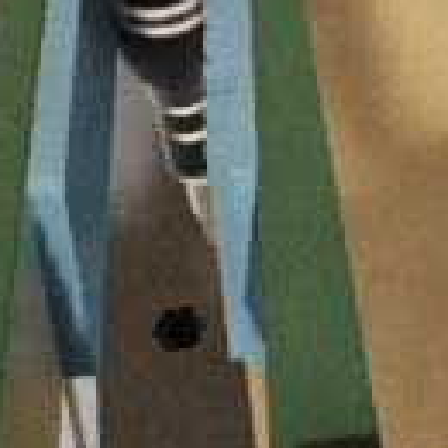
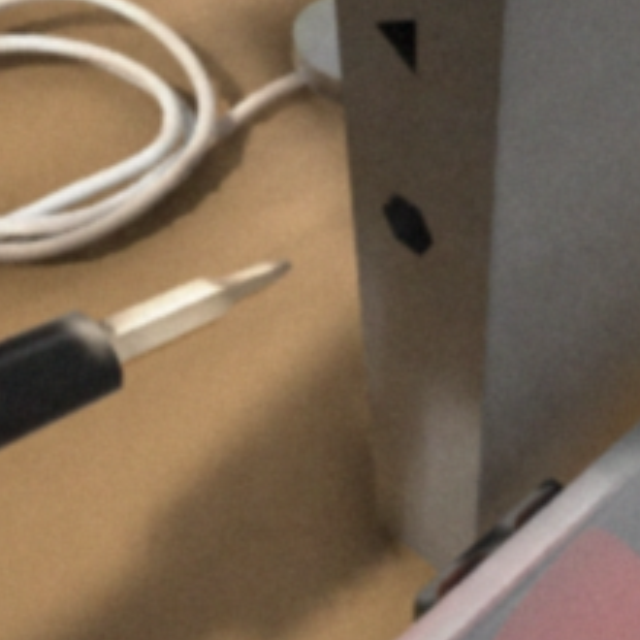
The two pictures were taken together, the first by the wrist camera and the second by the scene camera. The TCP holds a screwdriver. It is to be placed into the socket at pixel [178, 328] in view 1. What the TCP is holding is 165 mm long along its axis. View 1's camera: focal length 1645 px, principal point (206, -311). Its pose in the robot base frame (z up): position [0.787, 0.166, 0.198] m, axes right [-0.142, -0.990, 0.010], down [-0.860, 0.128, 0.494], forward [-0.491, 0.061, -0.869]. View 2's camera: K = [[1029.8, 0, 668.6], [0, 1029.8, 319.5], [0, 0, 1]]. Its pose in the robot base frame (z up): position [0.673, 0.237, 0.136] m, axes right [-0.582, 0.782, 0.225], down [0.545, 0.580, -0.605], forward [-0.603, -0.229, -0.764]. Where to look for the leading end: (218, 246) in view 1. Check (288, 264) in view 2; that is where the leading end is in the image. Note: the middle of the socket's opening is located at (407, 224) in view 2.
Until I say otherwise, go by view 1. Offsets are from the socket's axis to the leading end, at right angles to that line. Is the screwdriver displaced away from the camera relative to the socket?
Yes
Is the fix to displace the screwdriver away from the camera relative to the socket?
No
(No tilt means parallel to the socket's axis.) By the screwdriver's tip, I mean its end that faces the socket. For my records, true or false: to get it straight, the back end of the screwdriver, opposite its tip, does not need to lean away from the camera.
False
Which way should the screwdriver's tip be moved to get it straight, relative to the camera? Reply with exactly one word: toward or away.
toward
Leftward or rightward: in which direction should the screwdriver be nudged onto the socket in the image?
Leftward
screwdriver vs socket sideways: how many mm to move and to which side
6.6 mm, left
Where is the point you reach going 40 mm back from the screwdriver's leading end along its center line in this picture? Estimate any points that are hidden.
(174, 41)
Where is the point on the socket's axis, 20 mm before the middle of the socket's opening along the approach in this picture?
(152, 211)
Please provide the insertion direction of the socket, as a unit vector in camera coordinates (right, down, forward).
[0.14, 0.86, 0.49]
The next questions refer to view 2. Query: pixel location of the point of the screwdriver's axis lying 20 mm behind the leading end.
(75, 360)
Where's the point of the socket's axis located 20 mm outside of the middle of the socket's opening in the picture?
(222, 347)
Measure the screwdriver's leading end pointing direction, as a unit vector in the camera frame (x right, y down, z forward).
[0.54, -0.41, 0.73]
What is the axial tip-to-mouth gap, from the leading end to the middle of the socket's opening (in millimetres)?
8.6 mm
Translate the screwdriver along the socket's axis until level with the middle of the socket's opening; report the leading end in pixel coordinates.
(360, 218)
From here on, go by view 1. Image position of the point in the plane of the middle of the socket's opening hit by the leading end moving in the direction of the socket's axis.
(227, 295)
